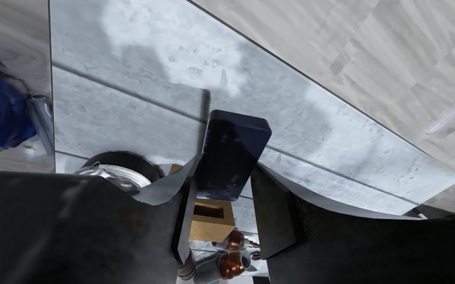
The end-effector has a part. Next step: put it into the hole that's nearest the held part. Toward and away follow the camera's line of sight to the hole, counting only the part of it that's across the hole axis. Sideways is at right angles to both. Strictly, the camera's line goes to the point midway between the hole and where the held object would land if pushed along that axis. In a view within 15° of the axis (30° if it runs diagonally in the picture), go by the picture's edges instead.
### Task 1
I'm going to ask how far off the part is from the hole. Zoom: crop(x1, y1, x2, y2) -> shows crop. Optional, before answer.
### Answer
crop(130, 50, 300, 220)
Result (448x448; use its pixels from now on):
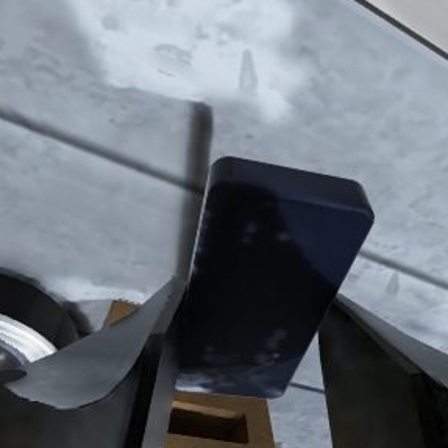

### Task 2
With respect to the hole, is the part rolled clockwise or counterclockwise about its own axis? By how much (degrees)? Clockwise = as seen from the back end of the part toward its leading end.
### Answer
3.6° clockwise

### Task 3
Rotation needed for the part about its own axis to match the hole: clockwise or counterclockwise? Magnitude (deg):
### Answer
3.6° counterclockwise

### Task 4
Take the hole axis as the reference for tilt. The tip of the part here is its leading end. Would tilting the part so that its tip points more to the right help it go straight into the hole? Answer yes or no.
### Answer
no

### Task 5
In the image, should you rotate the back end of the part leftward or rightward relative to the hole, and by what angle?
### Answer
Rightward, 8.3°
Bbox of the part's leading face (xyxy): [172, 359, 278, 401]
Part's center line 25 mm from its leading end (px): (241, 338)
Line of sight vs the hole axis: 39.7°
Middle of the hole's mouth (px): (199, 421)
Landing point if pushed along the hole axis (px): (200, 419)
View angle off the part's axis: 33.2°
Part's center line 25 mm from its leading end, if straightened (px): (257, 334)

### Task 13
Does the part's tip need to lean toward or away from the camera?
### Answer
It needs to lean toward the camera.

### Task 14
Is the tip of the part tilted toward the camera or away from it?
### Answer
away
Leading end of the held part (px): (226, 380)

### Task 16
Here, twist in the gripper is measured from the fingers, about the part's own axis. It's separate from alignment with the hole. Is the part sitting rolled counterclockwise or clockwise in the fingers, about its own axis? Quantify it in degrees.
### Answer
1.1° counterclockwise
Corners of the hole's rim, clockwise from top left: (148, 396), (245, 413), (249, 445), (146, 430)
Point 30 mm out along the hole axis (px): (232, 372)
